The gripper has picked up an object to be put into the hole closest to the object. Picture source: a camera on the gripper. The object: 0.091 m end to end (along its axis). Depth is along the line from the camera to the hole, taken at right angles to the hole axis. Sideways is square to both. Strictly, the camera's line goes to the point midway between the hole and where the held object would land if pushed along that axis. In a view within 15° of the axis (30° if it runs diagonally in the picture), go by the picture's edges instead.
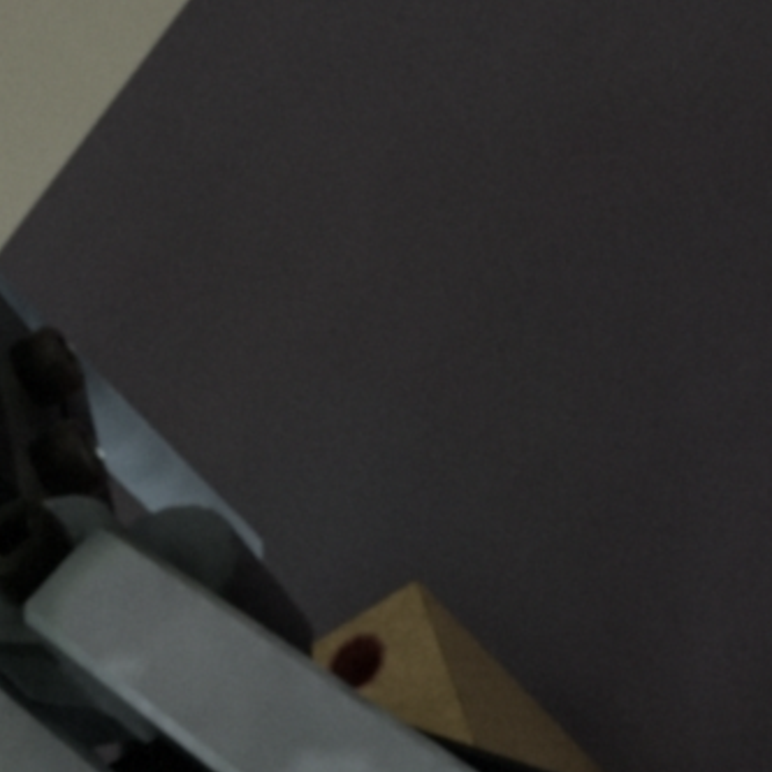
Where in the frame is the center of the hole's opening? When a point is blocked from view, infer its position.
(356, 663)
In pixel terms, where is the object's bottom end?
(240, 558)
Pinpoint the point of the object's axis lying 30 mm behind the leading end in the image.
(109, 427)
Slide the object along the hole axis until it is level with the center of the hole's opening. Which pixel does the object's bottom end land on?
(334, 647)
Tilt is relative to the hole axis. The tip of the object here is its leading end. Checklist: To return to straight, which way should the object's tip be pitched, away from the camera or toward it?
The tip should be pitched 11° toward the camera.
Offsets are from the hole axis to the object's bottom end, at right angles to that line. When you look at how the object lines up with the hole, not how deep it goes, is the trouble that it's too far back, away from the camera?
Yes
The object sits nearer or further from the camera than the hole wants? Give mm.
Further, 4.4 mm.
